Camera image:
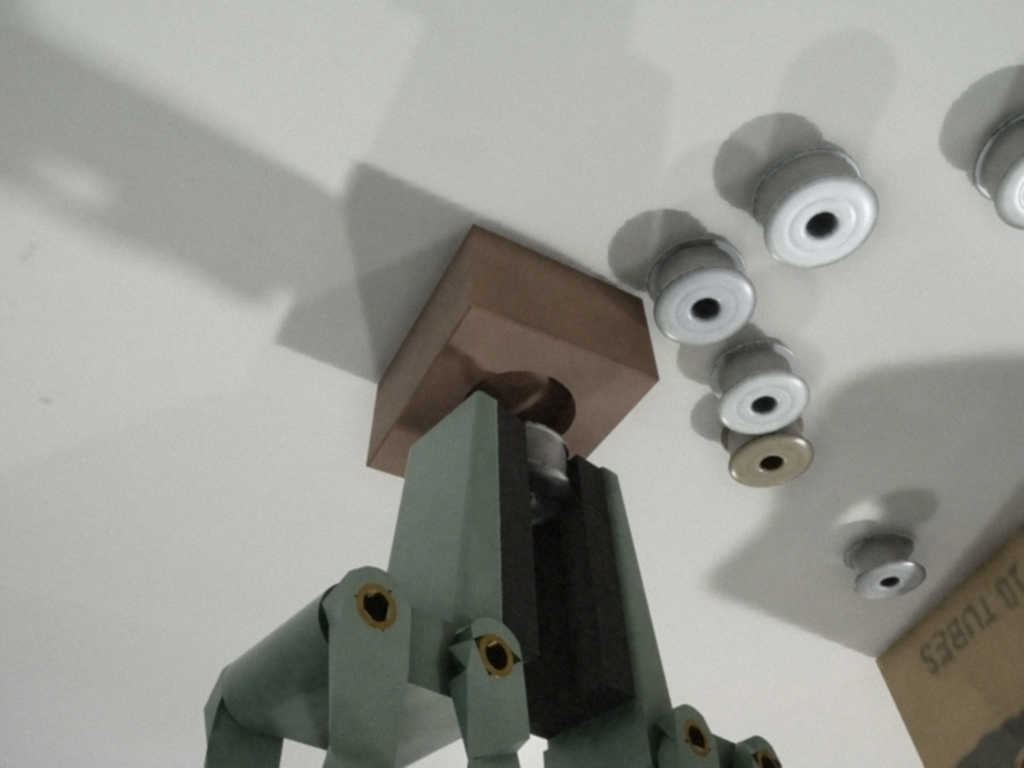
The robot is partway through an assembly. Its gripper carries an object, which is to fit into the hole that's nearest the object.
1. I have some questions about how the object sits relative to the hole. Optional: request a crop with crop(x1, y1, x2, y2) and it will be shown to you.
crop(420, 310, 640, 530)
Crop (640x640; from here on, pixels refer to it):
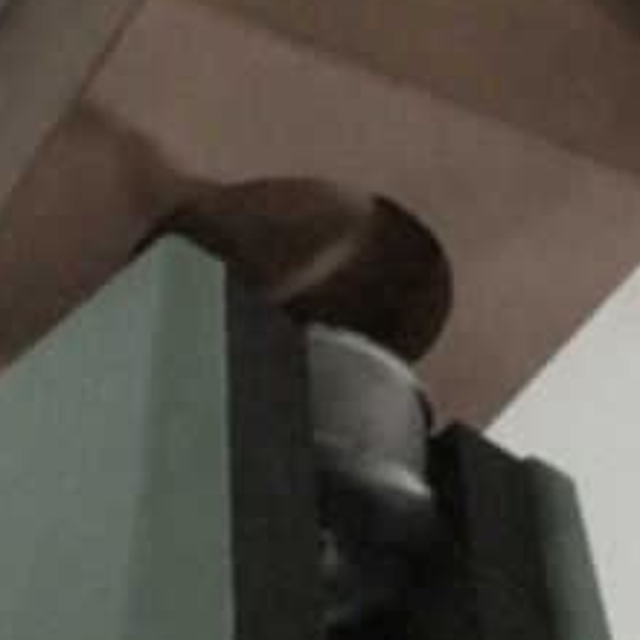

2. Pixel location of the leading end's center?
(279, 417)

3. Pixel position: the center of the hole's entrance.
(286, 298)

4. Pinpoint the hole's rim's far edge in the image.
(289, 407)

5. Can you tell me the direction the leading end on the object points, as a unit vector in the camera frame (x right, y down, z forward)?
[-0.02, -0.70, 0.71]

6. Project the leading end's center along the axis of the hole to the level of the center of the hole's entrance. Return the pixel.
(277, 331)

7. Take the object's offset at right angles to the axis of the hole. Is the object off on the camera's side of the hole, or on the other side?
the other side

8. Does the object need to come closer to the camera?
Yes.

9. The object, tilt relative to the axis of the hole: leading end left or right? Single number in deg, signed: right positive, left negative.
0

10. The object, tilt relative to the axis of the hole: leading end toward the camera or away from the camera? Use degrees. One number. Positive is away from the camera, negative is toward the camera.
0
